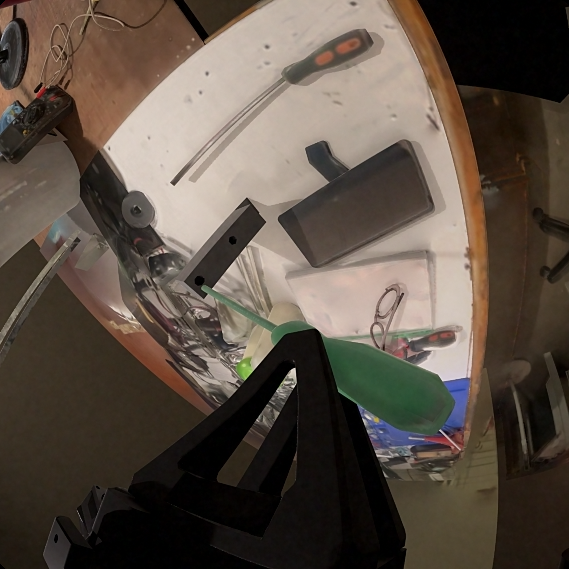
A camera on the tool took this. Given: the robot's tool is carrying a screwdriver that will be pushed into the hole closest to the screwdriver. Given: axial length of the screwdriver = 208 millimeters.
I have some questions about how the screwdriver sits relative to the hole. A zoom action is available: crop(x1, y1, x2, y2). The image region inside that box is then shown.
crop(140, 250, 240, 350)
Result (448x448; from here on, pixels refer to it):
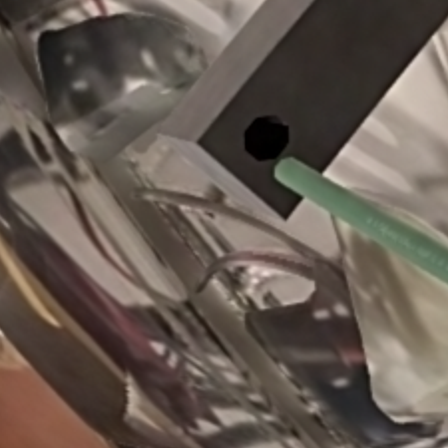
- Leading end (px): (286, 169)
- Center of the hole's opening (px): (266, 137)
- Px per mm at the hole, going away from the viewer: 4.6
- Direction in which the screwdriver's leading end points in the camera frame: [-0.56, -0.18, 0.81]
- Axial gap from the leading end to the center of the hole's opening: 14.3 mm
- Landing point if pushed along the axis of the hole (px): (265, 164)

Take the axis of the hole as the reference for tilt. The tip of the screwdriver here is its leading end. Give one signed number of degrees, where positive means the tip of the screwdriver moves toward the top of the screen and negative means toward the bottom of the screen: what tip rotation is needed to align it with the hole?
-6

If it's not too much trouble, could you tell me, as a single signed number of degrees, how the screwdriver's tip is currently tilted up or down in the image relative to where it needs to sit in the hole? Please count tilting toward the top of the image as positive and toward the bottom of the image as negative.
+6°

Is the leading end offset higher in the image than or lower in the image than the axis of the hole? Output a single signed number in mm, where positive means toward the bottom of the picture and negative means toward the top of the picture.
5.4

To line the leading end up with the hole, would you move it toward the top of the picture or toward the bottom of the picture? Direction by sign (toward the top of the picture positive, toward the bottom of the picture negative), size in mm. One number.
5.4
